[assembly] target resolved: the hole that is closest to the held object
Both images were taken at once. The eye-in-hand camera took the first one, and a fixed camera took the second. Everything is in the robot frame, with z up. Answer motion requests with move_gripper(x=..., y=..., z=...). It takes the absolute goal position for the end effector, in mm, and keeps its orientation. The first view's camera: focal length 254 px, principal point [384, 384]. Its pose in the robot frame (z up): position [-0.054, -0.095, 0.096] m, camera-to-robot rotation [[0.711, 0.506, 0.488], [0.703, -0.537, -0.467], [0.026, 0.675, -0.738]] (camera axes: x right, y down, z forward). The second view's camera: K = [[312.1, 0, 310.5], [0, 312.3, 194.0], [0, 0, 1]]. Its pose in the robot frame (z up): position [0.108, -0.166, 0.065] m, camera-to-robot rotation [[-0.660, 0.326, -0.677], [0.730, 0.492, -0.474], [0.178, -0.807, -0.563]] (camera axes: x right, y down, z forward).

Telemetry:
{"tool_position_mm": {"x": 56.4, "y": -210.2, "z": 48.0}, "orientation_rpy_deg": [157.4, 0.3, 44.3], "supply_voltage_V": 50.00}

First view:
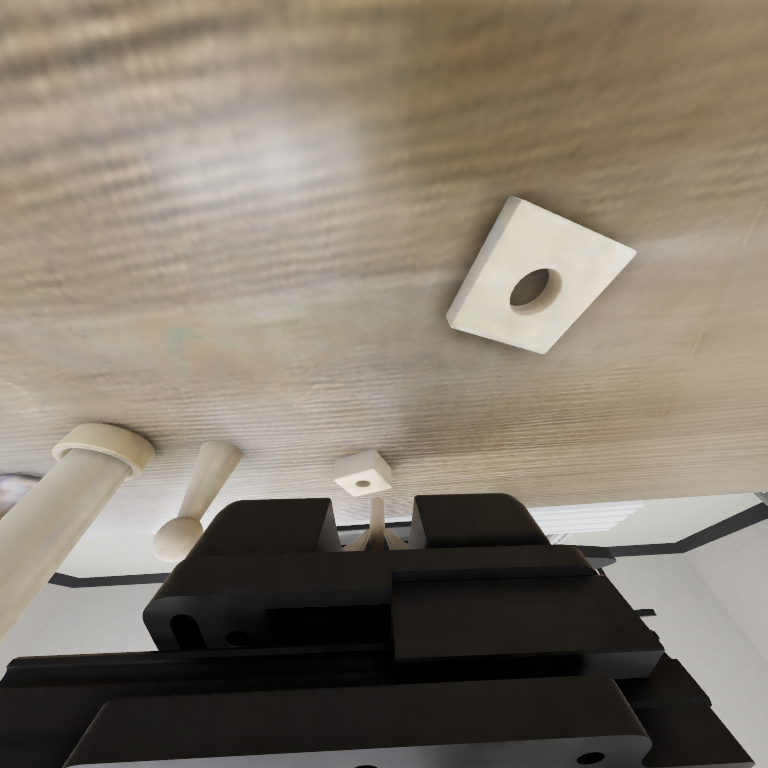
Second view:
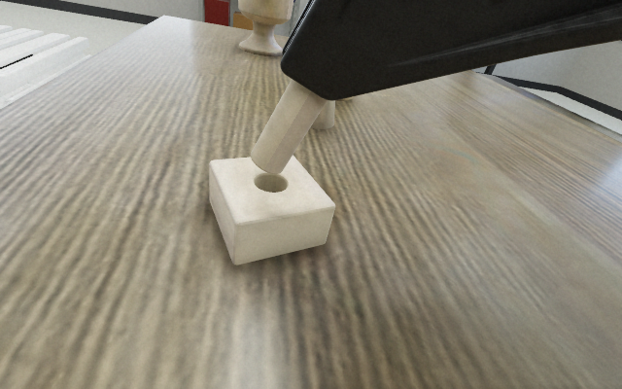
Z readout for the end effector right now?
48.0
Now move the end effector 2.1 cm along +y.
move_gripper(x=56.4, y=-189.2, z=48.0)
